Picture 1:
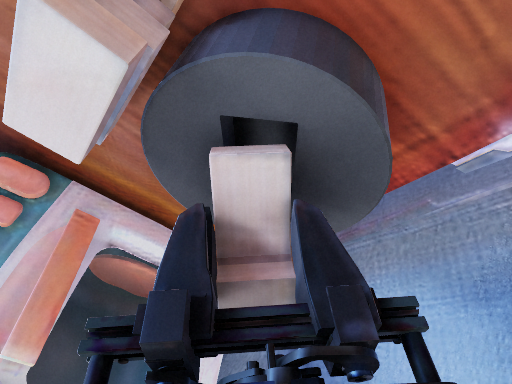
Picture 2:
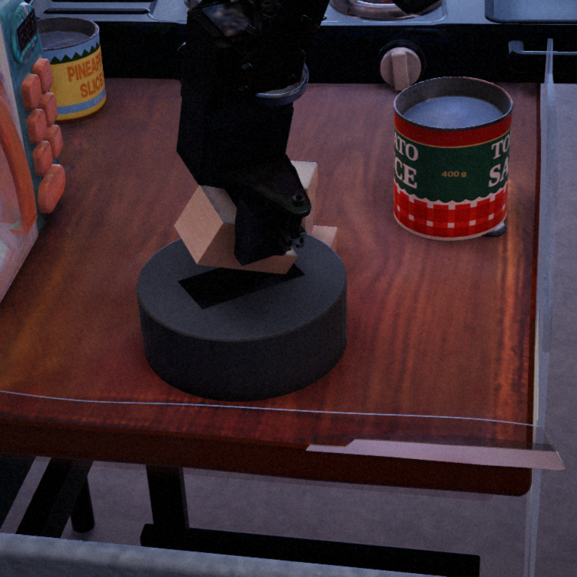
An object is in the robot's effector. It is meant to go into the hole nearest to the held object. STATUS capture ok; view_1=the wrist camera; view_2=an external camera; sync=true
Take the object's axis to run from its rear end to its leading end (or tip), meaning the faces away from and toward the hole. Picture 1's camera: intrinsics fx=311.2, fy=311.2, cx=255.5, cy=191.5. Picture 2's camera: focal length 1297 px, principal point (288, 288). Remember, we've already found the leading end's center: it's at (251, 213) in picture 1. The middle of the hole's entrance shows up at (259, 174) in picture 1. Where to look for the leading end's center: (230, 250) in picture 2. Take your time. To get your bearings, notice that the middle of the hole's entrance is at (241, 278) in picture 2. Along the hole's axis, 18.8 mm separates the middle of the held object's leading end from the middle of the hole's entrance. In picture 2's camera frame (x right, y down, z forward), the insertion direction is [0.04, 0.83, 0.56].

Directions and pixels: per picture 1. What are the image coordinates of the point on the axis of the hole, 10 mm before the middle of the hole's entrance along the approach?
(255, 190)

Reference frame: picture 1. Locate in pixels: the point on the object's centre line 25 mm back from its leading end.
(255, 243)

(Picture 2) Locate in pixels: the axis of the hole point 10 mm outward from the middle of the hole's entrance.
(240, 262)

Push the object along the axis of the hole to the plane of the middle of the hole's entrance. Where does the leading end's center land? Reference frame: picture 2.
(232, 280)

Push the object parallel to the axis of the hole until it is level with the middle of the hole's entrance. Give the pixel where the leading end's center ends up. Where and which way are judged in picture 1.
(259, 182)

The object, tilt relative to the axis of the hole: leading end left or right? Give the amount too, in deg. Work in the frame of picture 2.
left, 32 degrees

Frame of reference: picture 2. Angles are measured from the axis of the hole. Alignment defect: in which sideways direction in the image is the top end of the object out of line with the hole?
Right

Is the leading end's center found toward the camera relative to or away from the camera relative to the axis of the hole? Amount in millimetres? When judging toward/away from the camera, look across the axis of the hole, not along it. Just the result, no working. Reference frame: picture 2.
toward, 2 mm

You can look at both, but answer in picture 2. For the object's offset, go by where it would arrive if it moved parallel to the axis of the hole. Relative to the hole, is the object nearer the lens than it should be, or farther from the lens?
Nearer

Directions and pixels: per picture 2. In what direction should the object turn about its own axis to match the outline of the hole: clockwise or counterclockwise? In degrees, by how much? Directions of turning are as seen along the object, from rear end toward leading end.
clockwise, 2 degrees

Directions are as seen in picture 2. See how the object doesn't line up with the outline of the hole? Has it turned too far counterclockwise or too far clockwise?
counterclockwise

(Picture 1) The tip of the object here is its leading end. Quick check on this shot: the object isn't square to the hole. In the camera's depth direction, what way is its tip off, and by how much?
Away from the camera, 31°

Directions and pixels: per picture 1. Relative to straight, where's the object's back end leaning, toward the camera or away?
It's leaning toward the camera.

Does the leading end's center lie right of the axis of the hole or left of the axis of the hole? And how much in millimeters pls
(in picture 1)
right, 1 mm
